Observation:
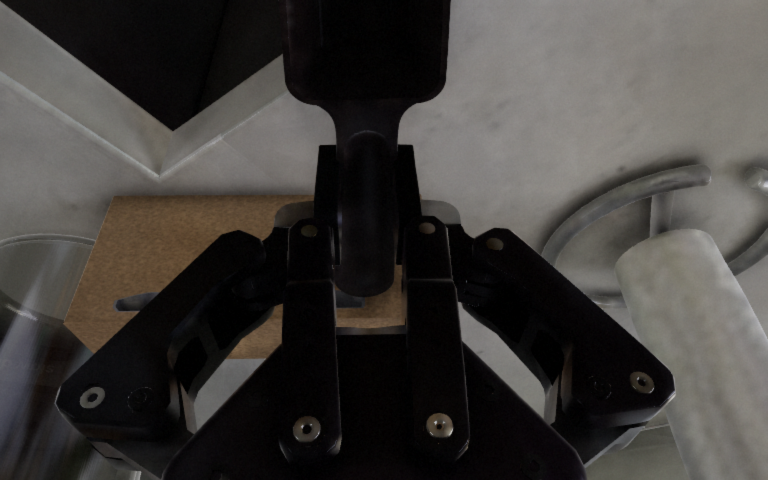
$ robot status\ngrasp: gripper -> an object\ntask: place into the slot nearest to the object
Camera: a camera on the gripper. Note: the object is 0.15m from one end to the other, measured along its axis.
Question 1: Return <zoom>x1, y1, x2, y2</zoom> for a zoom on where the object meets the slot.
<zoom>250, 70, 510, 330</zoom>
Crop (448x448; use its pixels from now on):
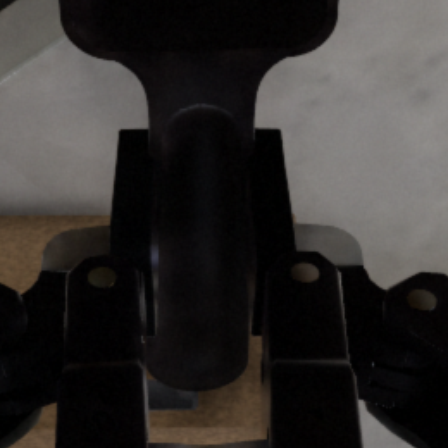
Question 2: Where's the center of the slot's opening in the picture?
(137, 394)
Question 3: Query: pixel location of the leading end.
(197, 387)
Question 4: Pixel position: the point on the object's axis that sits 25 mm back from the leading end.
(195, 319)
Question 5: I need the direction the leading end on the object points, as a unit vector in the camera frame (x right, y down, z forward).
[-0.02, 0.71, 0.70]
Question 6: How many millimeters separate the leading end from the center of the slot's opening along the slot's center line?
2 mm
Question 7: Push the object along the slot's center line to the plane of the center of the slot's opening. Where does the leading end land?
(197, 392)
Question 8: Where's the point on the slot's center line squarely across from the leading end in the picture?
(137, 390)
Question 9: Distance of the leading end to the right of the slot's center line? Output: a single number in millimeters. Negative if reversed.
+15
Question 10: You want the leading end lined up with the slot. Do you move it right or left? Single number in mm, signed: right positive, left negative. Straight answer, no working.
-15
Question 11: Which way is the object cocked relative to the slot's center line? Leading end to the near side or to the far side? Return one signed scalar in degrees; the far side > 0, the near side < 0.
-8
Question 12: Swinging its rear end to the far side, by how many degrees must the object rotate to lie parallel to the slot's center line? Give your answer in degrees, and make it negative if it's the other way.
-8
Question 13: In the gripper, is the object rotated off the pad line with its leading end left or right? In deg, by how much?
0°
